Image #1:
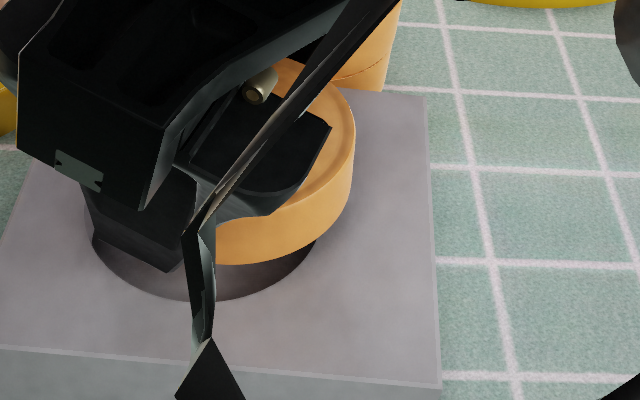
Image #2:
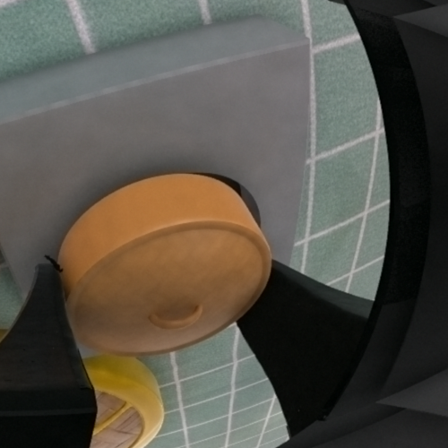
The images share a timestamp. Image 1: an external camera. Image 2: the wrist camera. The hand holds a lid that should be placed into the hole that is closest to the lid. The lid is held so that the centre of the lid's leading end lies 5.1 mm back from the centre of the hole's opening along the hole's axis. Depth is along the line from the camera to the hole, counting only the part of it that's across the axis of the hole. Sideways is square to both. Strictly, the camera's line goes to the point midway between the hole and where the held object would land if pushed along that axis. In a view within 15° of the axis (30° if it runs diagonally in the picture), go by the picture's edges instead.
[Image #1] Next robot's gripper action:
Tilt the lid's tail end 3° to the right, pivoting on its leading end. Shift the lid 8.3 mm to the left and 6.1 mm toward the viewer. Then slide it straight in.
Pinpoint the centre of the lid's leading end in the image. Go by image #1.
(236, 173)
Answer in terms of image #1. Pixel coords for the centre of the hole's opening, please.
(205, 203)
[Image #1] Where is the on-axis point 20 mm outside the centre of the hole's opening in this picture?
(204, 151)
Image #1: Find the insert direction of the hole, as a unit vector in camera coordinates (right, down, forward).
[-0.09, 0.65, 0.76]
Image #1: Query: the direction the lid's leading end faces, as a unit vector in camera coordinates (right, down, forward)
[-0.03, 0.67, 0.74]
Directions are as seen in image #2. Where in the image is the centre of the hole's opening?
(175, 254)
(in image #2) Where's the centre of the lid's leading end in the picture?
(157, 255)
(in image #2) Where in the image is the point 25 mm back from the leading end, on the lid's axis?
(178, 323)
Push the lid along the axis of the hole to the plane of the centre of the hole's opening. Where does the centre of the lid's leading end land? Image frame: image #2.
(153, 244)
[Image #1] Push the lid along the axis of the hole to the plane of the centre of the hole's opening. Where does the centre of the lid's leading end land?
(236, 186)
